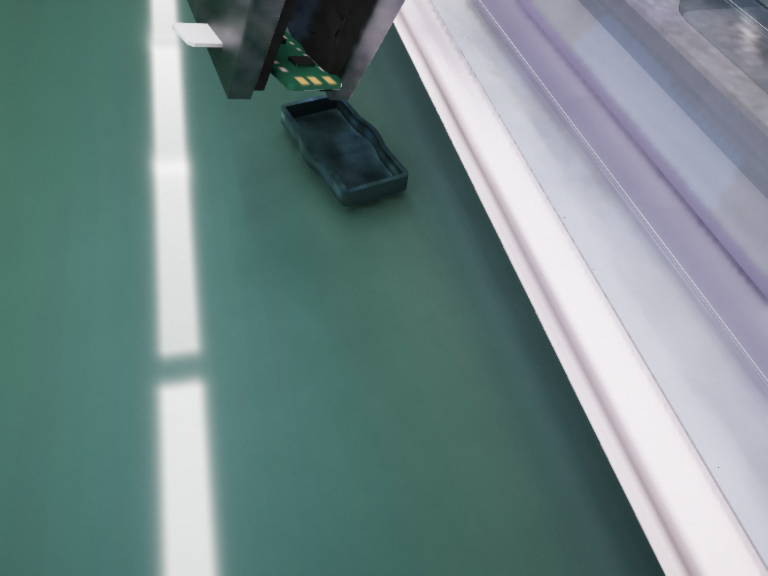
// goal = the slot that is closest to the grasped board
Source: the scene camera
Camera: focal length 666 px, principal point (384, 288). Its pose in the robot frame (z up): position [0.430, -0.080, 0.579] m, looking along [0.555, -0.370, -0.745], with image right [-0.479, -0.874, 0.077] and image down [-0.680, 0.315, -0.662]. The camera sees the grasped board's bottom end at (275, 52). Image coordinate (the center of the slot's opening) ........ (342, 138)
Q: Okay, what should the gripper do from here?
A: Tilt the grasped board's top 12° left and 8° closer to the camera, pivoting on its leading end. Shift the grasped board 12.9 mm right and 7.6 mm farther from the camera. Then guide it straight in.
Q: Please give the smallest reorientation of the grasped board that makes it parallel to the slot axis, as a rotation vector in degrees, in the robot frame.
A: [-15, -2, 0]
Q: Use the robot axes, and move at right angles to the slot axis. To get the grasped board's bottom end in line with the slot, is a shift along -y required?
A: Yes
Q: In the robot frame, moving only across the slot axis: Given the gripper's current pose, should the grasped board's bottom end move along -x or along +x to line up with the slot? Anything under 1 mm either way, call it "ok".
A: +x
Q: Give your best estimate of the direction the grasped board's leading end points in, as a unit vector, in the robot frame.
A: [-0.04, 0.25, -0.97]
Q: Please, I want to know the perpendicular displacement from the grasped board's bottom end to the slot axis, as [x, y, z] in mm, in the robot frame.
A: [1.6, -14.9, 0.0]
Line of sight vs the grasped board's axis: 69°
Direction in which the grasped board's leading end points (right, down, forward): [-0.27, 0.75, 0.60]
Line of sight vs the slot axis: 54°
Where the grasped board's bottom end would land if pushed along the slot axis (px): (280, 160)
